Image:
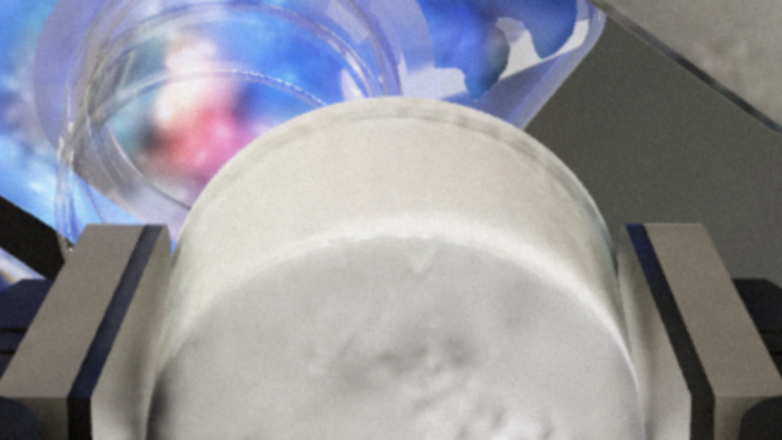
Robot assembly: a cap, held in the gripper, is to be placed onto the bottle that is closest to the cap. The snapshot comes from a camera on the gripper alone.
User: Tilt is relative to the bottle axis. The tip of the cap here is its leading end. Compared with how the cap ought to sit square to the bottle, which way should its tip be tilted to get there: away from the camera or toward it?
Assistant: Away from the camera
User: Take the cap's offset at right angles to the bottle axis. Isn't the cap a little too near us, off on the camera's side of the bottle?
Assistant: Yes
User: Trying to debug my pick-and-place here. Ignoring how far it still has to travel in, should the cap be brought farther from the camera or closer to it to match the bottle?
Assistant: Farther
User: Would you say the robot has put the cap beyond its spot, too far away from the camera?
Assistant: No
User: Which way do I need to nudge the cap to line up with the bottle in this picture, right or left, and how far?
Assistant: Left, 16.8 mm
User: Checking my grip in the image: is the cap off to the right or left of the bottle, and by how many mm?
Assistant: Right, 16.8 mm
